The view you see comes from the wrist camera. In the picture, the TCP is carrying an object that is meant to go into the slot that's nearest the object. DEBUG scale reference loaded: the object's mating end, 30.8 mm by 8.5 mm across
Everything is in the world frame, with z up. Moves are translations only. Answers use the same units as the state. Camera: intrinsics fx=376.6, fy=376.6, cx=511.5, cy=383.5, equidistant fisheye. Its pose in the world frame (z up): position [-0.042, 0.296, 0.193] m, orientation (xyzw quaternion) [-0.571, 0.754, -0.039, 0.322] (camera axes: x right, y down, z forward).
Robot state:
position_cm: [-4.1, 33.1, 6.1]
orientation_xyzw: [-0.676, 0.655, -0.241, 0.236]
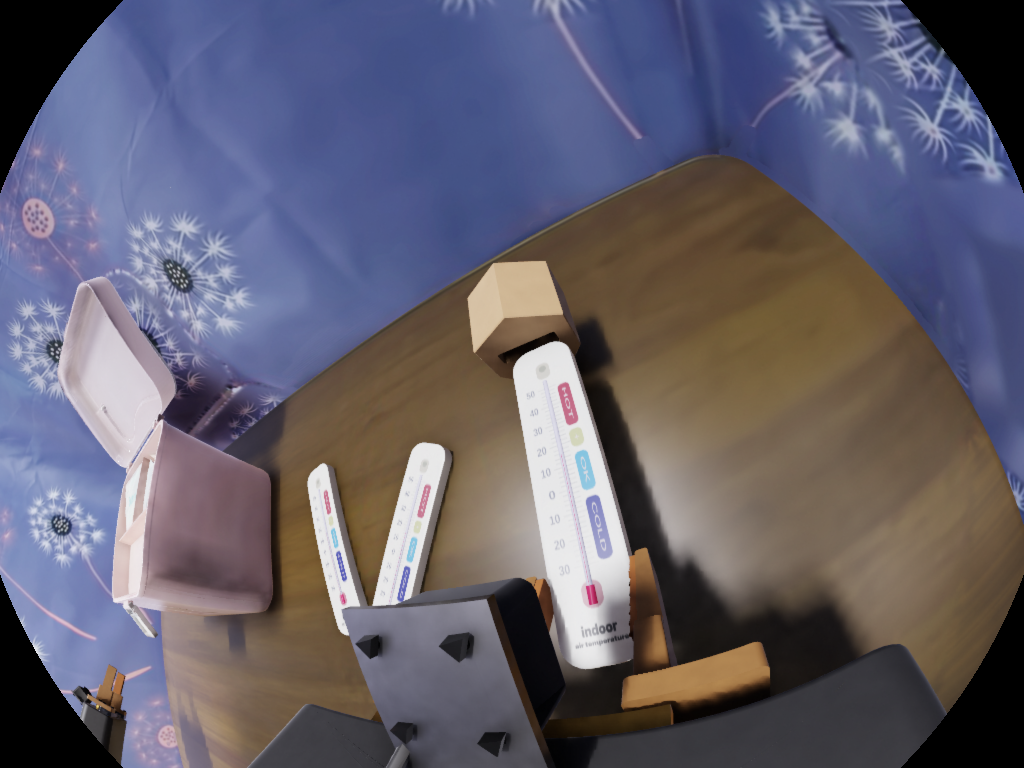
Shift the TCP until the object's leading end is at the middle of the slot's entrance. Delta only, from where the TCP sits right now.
[0.3, 0.5, 0.3]
